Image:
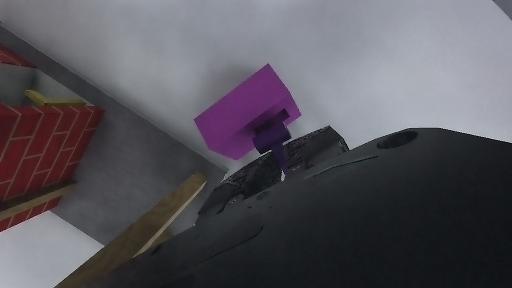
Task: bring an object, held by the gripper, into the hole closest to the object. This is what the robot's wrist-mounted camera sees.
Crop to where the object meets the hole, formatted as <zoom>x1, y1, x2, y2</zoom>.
<zoom>210, 80, 310, 180</zoom>
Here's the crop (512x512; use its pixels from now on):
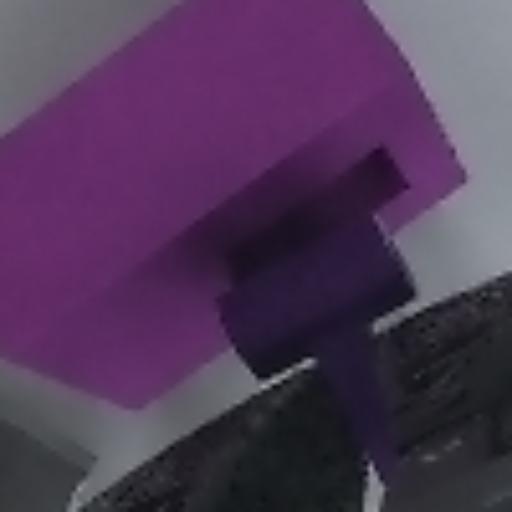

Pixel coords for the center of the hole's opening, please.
(312, 226)

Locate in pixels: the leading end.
(294, 254)

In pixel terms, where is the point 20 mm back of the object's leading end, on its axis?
(367, 385)

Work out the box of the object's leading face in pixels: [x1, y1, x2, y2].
[211, 208, 376, 299]

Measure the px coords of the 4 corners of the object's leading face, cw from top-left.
(211, 299), (369, 208), (376, 211), (225, 297)

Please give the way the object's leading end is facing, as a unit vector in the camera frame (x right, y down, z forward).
[-0.48, -0.87, 0.06]

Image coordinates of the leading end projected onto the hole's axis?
(330, 253)

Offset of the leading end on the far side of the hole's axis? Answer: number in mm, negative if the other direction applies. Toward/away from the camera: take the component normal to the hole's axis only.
-7

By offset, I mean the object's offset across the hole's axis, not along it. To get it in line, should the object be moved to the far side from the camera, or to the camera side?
To the far side from the camera, 7 mm.

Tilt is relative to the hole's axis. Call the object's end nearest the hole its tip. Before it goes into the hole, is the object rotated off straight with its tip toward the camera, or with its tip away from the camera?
It's rotated with its tip toward the camera.

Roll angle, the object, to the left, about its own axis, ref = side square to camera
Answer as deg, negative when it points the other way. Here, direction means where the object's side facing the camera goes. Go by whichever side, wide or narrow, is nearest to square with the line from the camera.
+8
